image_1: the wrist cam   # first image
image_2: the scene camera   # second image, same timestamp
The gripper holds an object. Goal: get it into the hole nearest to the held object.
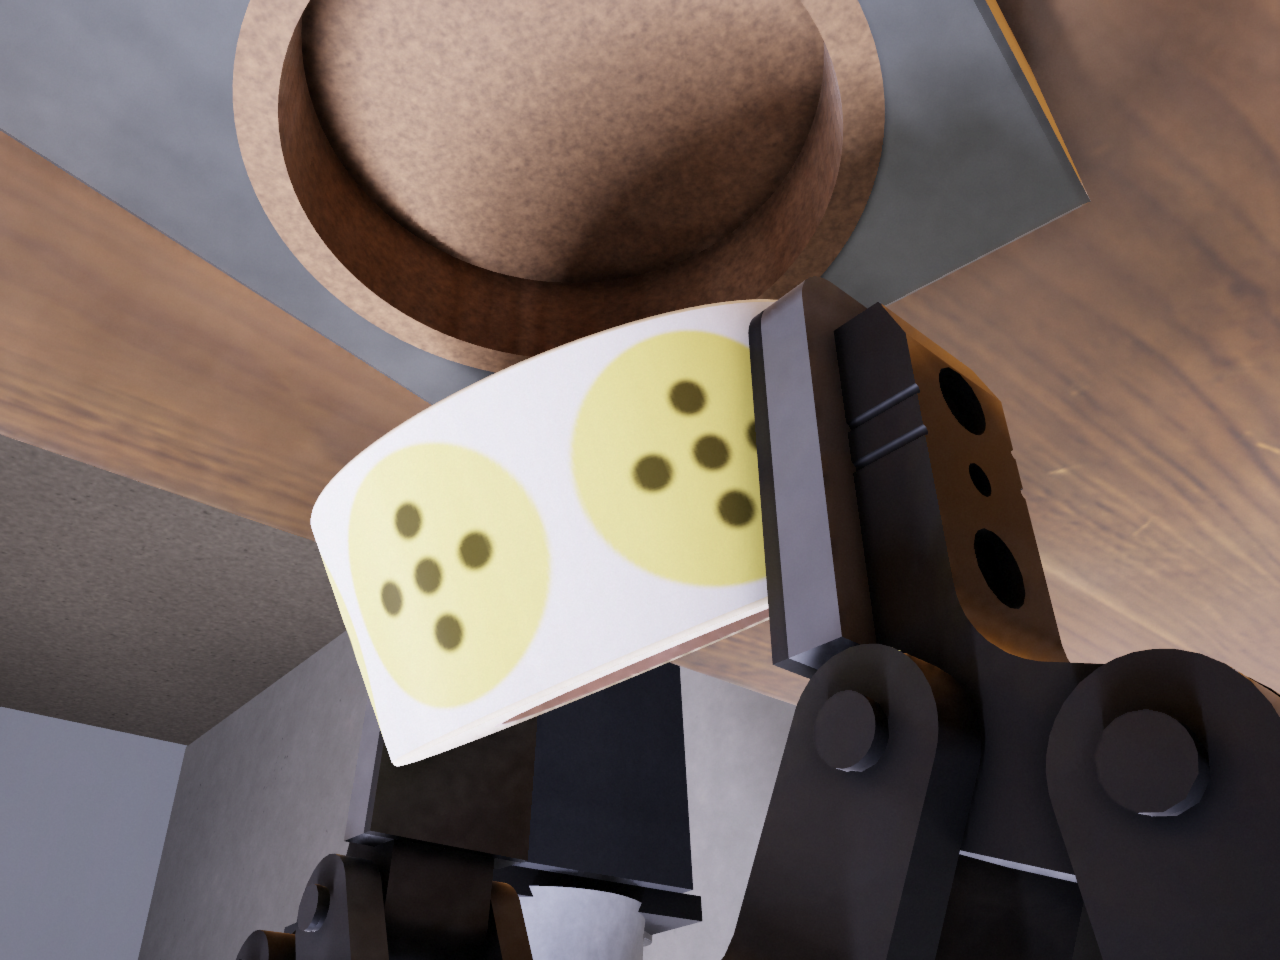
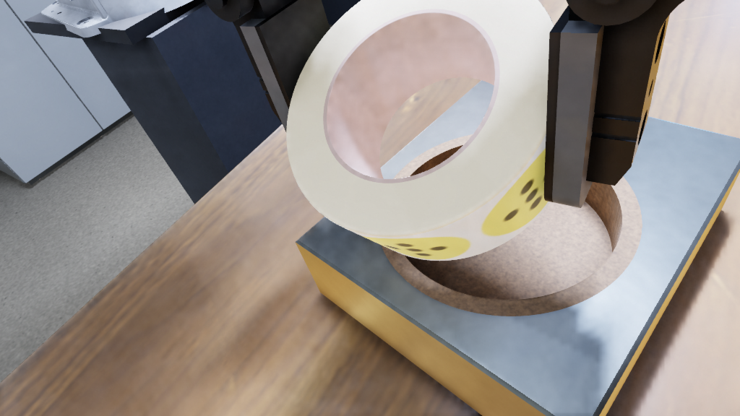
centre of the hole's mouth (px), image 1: (566, 173)
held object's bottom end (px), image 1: (577, 438)
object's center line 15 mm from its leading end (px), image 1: (624, 555)
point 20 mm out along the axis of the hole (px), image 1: (564, 287)
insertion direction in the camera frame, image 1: [-0.03, -0.82, 0.57]
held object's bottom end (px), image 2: (445, 143)
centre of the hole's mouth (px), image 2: (499, 206)
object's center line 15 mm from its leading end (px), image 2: (424, 118)
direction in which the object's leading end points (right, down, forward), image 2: [0.47, 0.28, 0.84]
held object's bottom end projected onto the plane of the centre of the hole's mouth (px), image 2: (453, 219)
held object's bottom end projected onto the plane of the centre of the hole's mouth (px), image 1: (578, 264)
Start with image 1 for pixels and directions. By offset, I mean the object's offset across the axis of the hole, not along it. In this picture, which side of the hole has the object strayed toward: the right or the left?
It has strayed toward the right.
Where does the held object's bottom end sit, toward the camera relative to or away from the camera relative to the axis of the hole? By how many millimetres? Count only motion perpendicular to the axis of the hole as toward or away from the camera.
away, 14.8 mm
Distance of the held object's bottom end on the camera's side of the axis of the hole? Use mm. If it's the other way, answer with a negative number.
-14.8
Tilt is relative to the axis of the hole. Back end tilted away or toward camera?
away
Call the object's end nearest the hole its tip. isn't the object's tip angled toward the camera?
yes
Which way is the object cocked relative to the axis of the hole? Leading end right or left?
left
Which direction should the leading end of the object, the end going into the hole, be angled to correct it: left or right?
right
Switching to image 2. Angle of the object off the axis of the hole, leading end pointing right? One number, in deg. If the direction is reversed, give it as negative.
14.4
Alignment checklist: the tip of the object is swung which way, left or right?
right
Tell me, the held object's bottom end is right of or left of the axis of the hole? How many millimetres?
left, 14.1 mm
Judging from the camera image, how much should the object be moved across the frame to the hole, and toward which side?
14.1 mm toward the right
